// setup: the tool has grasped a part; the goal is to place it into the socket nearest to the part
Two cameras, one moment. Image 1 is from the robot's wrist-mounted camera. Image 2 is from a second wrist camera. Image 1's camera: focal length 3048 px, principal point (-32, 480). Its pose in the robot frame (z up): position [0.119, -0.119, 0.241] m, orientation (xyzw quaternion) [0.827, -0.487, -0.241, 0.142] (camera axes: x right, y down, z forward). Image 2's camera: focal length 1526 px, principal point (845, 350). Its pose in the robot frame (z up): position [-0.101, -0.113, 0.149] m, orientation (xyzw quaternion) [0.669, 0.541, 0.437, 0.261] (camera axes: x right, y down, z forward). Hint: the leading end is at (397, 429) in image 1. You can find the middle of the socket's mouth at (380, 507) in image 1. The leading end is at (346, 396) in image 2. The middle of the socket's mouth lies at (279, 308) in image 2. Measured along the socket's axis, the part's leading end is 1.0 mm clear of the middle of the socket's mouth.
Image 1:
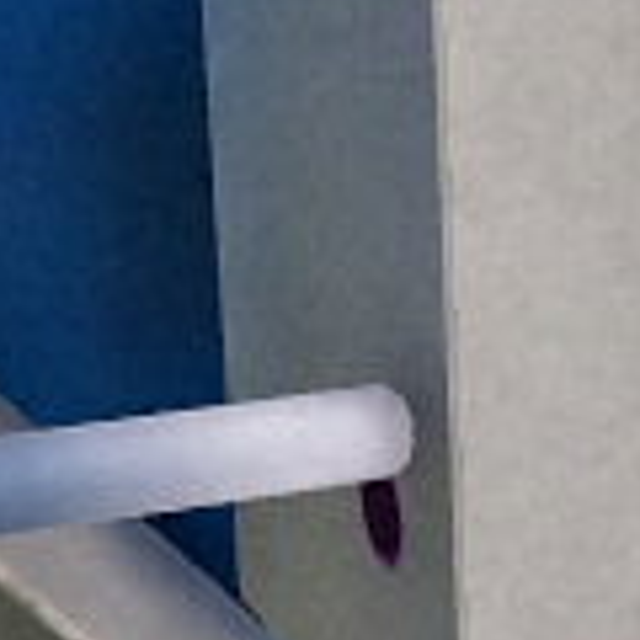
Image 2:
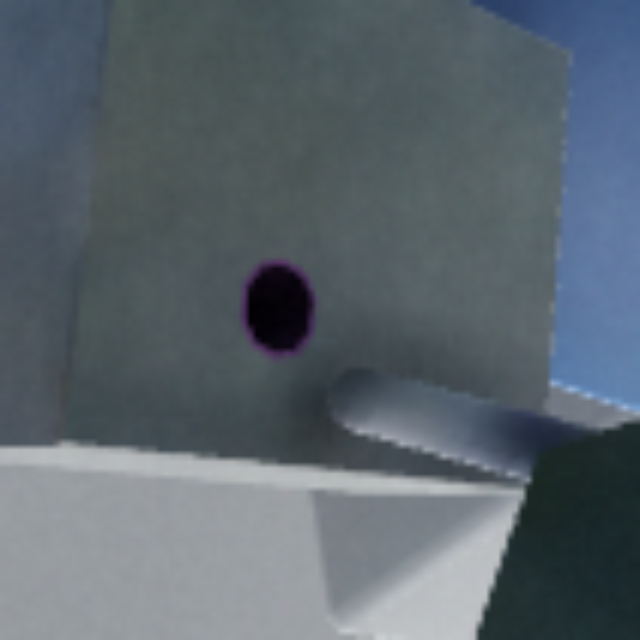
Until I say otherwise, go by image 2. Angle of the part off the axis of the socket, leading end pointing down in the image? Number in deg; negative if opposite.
-11
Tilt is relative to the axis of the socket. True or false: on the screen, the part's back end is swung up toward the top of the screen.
False
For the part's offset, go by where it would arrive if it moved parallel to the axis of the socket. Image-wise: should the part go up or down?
Up
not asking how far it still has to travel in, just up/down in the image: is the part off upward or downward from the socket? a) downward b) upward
a
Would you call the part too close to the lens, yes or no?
No
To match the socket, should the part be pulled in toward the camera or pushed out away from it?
Pulled in
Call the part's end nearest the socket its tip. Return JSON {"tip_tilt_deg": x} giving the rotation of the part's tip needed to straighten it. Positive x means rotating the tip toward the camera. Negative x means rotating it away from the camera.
{"tip_tilt_deg": -3}
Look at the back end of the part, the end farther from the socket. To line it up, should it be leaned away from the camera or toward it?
Toward it
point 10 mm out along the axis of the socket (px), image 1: (237, 529)
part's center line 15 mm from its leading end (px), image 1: (186, 456)
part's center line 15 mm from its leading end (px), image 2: (468, 423)
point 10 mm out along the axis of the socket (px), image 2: (356, 302)
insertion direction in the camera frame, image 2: [-0.87, 0.04, 0.49]
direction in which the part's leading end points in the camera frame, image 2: [-0.89, -0.15, 0.43]
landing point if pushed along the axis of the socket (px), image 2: (338, 396)
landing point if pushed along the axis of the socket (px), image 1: (412, 427)
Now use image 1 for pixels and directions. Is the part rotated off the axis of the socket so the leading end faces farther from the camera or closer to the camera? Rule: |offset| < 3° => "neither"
farther
